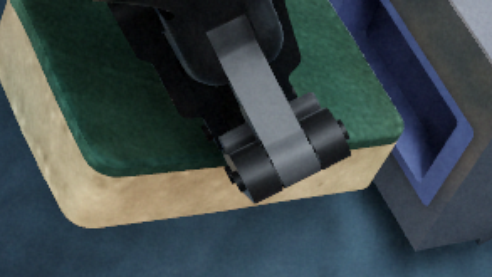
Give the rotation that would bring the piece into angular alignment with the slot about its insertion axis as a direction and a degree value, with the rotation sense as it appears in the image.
anticlockwise 2 deg
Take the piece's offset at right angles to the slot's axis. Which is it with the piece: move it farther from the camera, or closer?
Move it closer to the camera, 5 mm.
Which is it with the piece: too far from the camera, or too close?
Too far from the camera, 5 mm.
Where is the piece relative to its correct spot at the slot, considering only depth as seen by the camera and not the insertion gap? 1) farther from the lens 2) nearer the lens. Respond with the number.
1
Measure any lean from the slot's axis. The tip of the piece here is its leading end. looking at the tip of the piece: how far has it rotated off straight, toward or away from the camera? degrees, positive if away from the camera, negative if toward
+3°
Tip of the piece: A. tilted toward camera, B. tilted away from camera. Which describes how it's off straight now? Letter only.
B
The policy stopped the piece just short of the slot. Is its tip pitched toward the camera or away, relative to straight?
Its tip is pitched away from the camera.
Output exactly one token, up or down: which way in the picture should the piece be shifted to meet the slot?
up
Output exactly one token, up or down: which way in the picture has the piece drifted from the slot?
down
